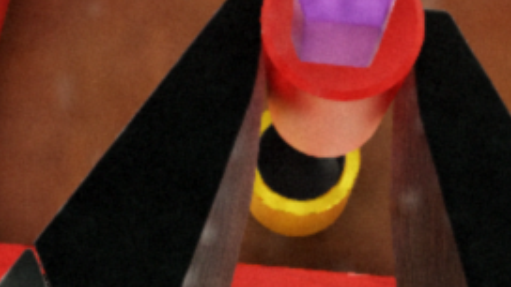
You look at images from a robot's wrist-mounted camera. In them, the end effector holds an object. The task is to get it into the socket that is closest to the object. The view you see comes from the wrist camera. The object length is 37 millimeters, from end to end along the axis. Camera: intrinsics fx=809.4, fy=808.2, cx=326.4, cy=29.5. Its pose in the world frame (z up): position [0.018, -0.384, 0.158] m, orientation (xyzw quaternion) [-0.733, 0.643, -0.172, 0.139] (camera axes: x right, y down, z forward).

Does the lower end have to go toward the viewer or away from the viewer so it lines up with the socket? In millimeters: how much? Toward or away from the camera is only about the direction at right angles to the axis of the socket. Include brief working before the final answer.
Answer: Lower end at (325, 101), socket at (300, 155)
Gap along the axis ≈ 38.7 mm
Pushed straight in, it lands at (308, 181)
Its miss has a component of 25.0 px toward the viewer
Scale that way ≈ 5.87 px/mm
Offset = 25.0 / 5.87 = 4.3 mm
Answer: Away, 4.3 mm

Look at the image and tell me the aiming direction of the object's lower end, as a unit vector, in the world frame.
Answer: [0.13, -0.01, -0.99]

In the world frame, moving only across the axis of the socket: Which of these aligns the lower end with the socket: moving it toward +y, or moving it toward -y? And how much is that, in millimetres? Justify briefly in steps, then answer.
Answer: Move to the right ≈ -2.1 mm, along [-0.05, -1.00, 0.00]
Move away from the viewer ≈ 4.3 mm, along [1.00, -0.05, 0.00]
y: -2.1 × -1.0 + 4.3 × -0.05 = 1.9 mm
Answer: +y, 1.9 mm

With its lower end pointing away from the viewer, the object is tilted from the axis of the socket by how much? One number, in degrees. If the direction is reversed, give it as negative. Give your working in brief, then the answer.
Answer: If it were straight, the object would be seen about 21° from end-on
It's seen about 13° from end-on
Its back end leans 21 - 13 = 8° toward the viewer, so its lower end points away from the viewer
Answer: +8

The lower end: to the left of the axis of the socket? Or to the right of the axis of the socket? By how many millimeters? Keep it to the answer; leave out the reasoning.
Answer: Right, 2.1 mm

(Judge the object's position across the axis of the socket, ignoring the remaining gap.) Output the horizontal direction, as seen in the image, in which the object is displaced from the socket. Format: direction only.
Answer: right

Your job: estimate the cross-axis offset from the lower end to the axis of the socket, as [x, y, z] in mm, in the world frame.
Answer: [4.4, 1.9, 0.0]

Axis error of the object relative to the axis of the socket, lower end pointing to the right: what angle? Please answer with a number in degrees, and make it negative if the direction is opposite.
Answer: 0

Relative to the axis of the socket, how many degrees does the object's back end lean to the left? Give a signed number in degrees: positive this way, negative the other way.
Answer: 0

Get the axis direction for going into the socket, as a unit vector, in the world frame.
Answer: [0.00, 0.00, -1.00]

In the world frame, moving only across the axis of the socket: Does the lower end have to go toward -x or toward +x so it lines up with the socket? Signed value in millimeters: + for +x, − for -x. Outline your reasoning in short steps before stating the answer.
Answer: Move to the right ≈ -2.1 mm, along [-0.05, -1.00, 0.00]
Move away from the viewer ≈ 4.3 mm, along [1.00, -0.05, 0.00]
x: -2.1 × -0.05 + 4.3 × 1.0 = 4.4 mm
Answer: +4.4

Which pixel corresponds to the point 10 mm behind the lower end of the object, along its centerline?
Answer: (330, 81)

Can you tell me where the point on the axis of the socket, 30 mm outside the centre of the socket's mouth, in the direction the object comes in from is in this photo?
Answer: (310, 91)

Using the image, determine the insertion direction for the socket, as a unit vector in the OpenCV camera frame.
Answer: [-0.07, 0.43, 0.90]
